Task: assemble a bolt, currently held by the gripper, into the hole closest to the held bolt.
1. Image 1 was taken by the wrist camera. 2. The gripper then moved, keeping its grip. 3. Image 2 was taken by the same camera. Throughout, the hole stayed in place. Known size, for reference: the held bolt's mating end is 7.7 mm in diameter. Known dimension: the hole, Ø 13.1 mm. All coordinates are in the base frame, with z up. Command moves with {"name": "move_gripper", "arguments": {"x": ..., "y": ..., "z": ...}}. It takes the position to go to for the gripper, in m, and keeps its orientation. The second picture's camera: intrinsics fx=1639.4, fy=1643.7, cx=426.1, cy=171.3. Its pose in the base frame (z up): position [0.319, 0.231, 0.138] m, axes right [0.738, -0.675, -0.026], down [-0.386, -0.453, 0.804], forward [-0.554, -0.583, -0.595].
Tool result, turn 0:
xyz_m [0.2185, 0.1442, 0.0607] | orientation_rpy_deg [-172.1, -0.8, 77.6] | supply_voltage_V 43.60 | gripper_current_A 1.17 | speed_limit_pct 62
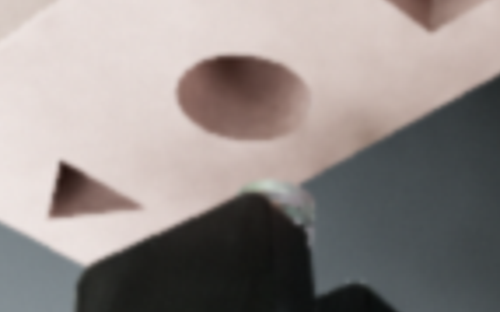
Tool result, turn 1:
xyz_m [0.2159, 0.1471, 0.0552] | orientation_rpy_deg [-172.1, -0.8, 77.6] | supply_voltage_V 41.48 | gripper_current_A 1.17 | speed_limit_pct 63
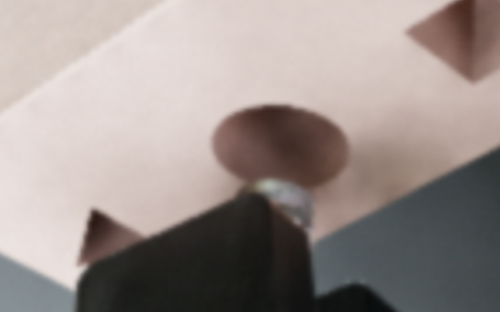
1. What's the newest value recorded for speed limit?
63%
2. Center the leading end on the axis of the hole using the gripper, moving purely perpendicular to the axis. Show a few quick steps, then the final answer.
Now at [0.2159, 0.1471, 0.0552]
Move by [0.0049, 0.0041, 0.0000]
x: 0.2159 + 0.0049 = 0.2208
y: 0.1471 + 0.0041 = 0.1512
z: 0.0552 + 0.0000 = 0.0552
Answer: {"name": "move_gripper", "arguments": {"x": 0.2208, "y": 0.1512, "z": 0.0552}}
